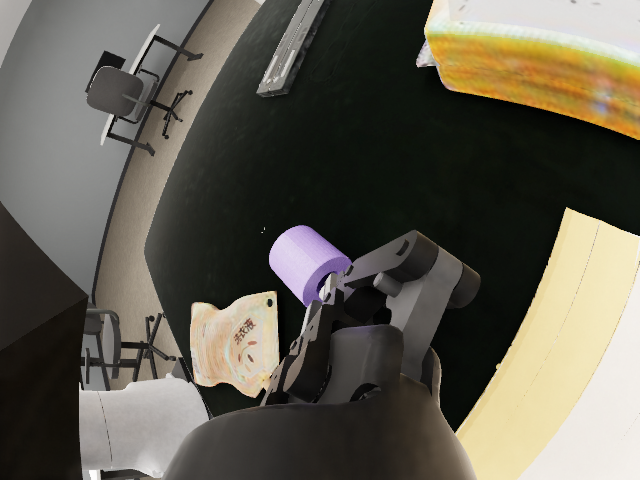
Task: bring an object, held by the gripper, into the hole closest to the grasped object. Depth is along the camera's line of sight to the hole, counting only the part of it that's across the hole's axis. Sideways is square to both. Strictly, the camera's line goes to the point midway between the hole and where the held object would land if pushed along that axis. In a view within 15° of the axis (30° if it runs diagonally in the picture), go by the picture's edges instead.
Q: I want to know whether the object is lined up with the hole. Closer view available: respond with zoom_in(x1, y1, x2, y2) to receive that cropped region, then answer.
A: zoom_in(270, 230, 370, 330)
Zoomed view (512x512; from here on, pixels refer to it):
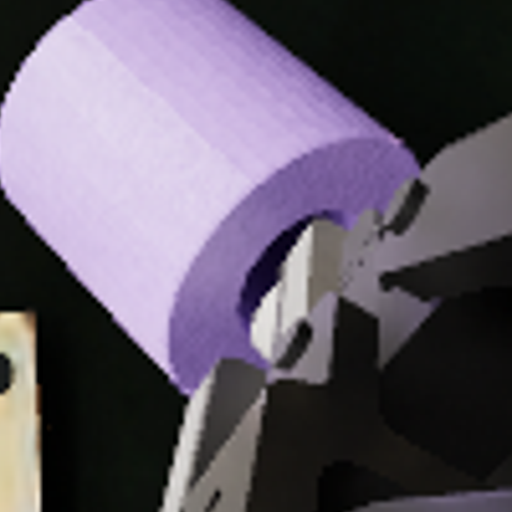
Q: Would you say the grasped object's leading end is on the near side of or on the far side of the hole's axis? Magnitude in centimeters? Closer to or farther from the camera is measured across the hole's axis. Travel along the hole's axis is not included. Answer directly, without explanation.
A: near side, 0.2 cm
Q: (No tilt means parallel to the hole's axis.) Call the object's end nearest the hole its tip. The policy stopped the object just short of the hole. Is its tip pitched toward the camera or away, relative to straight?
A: Its tip is pitched toward the camera.
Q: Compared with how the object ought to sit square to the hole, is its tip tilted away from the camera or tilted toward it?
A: Toward it
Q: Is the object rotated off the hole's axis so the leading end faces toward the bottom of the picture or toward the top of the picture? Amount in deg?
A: up, 2 deg
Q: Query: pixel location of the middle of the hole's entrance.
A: (301, 275)
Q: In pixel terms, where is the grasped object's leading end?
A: (296, 300)
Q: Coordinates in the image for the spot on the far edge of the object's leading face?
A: (315, 317)
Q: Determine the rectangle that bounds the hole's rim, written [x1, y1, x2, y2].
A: [237, 209, 363, 338]
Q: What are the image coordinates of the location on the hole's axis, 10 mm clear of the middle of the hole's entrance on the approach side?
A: (351, 322)
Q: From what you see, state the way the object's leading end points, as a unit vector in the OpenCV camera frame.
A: [-0.62, -0.56, 0.55]
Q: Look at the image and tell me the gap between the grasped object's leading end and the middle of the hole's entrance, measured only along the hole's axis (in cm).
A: 0.3 cm
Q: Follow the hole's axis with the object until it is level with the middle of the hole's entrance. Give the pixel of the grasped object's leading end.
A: (281, 285)
